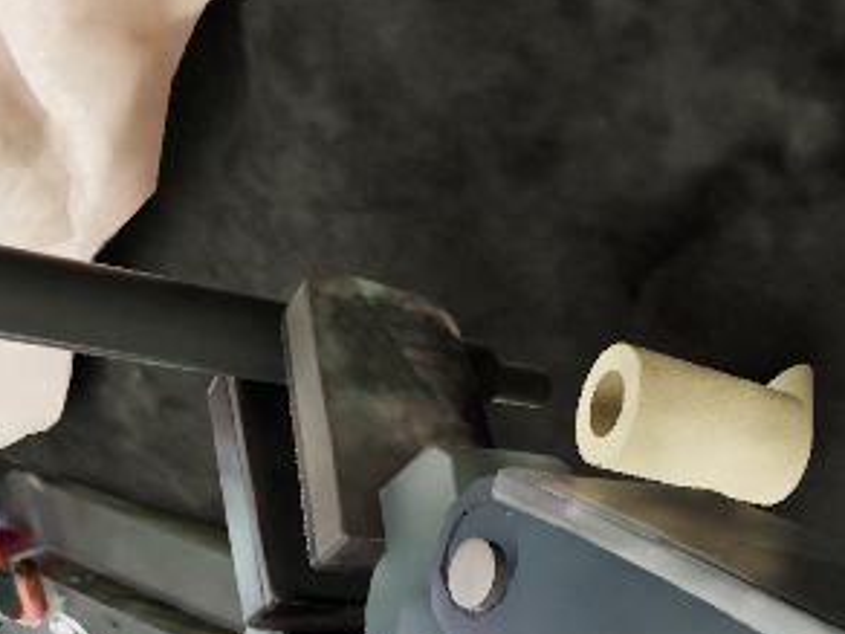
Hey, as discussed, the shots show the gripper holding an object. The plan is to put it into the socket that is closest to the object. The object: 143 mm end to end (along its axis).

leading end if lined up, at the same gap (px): (537,384)
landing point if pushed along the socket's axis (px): (606,406)
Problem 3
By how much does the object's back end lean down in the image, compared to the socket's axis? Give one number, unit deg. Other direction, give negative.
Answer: 4
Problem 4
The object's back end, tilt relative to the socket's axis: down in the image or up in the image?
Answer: down
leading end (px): (537,387)
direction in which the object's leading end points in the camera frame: [0.76, 0.15, 0.63]
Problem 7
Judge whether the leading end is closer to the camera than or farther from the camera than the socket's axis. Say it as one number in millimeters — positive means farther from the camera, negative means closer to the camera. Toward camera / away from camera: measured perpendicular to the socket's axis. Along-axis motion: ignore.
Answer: -0.4
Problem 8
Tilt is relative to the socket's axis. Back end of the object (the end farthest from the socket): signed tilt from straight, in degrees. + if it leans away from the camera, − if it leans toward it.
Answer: -22°
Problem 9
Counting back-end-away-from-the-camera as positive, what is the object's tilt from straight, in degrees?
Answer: -22 degrees
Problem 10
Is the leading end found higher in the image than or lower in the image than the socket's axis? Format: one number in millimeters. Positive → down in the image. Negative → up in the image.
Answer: 0.4
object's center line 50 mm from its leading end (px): (242,336)
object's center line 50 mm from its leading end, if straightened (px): (214,300)
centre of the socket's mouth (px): (606,403)
